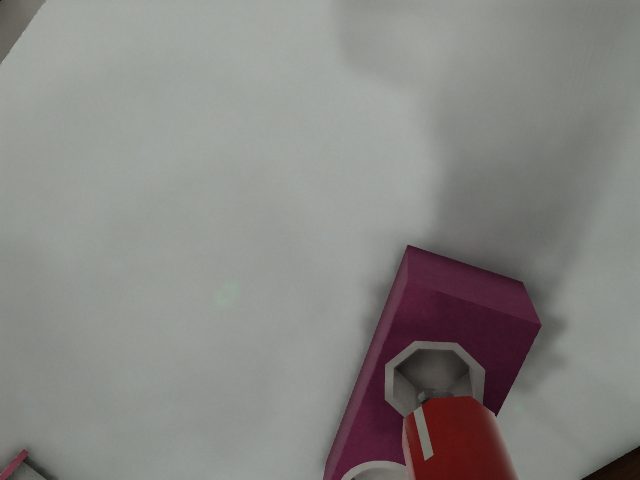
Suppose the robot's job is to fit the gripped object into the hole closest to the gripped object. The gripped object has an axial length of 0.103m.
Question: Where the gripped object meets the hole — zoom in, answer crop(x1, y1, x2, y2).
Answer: crop(360, 270, 570, 480)
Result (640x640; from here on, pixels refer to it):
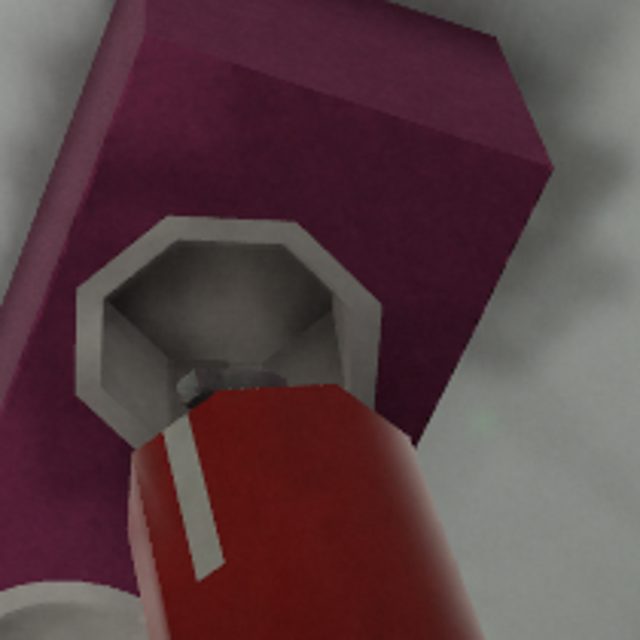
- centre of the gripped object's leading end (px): (240, 391)
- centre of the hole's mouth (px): (225, 350)
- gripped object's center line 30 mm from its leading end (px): (294, 584)
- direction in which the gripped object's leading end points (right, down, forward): [-0.05, -0.53, 0.85]
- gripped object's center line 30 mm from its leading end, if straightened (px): (252, 541)
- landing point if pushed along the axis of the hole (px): (233, 317)
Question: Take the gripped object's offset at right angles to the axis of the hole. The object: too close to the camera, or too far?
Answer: Too close
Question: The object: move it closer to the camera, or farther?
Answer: Farther
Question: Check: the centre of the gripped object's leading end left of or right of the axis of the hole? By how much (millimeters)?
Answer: right, 1.5 mm
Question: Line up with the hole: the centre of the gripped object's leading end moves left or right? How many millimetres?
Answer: left, 1.5 mm
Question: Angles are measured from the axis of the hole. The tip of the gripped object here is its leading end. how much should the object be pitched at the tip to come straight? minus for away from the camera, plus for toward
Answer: -14°
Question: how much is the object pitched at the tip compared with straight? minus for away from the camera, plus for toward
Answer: +14°
